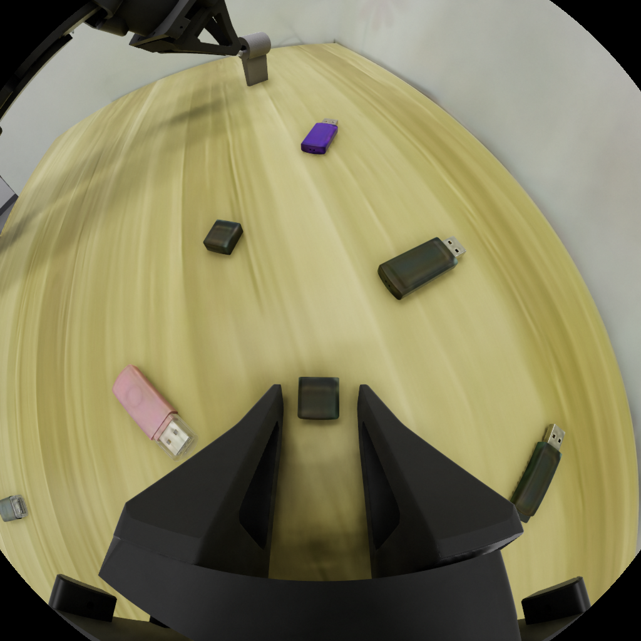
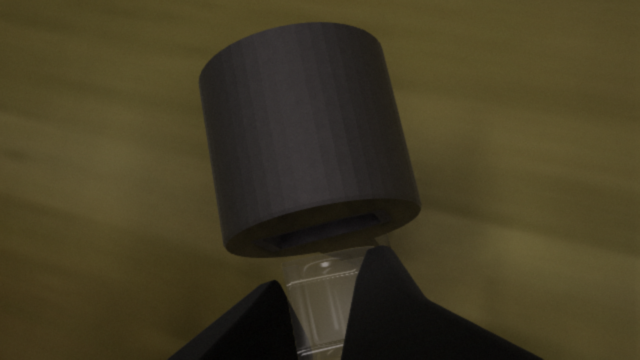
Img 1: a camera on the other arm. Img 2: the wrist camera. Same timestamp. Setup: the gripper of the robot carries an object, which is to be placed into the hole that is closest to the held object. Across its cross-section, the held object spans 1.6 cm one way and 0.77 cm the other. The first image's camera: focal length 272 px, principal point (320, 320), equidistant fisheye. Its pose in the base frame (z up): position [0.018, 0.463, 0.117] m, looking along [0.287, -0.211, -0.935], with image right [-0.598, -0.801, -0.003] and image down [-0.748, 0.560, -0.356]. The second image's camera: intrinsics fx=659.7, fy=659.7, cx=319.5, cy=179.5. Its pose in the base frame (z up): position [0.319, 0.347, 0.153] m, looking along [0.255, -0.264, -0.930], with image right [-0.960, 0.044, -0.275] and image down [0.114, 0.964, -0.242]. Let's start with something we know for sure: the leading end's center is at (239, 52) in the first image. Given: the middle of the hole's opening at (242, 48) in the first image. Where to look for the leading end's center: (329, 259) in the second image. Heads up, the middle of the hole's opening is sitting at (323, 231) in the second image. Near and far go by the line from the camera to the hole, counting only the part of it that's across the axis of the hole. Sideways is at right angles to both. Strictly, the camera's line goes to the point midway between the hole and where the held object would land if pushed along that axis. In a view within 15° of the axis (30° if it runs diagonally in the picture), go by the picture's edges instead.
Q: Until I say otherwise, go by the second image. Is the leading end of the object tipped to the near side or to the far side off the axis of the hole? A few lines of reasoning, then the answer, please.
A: If it were straight, the object would be seen about 79° from end-on
It's seen about 64° from end-on
Its tail end leans 79 - 64 = 15° to the near side, so its leading end points to the far side
Answer: far side

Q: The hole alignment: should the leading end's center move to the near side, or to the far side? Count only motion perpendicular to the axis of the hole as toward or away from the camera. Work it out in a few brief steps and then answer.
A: The second image: leading end at (329, 259), hole at (323, 231)
The first image: leading end at (239, 52), hole at (242, 48)
Let g be the gap along the axis, d the offset away from the second image's camera, and s the offset to the right in the second image
s ≈ 0.0 mm
In the second image it looks 4.7 mm out along the axis: 0.97 g + 0.23 d = 4.7
In the first image it looks 3.3 mm across the axis (down is positive): 0.9 d + 0.43 s = 3.3
Solving: g = 4.0 mm, d = 3.7 mm
Answer: near side

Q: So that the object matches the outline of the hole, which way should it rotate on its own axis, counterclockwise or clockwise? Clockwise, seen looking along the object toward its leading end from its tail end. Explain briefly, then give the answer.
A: Across its leading end, its midline runs from (282, 269) to (375, 249)
Matched to the hole, that would run from (285, 274) to (374, 244)
So it's rolled about 14° clockwise
Answer: counterclockwise

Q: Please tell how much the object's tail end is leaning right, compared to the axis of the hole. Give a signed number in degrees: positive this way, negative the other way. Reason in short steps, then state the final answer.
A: Leading end at (329, 259)
10 mm back along its center line: (342, 316)
If it were straight, that would be at (342, 321)
The difference has a component of 1.5 px right
At about 6.38 px/mm, that's 1.5 / 6.38 = 0.2 mm
Its tail end leans asin(0.2 / 10) = 1° that way, so its leading end points left
Answer: 1
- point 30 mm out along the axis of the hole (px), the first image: (218, 56)
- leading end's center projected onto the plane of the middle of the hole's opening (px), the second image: (324, 236)
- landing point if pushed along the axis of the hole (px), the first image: (242, 51)
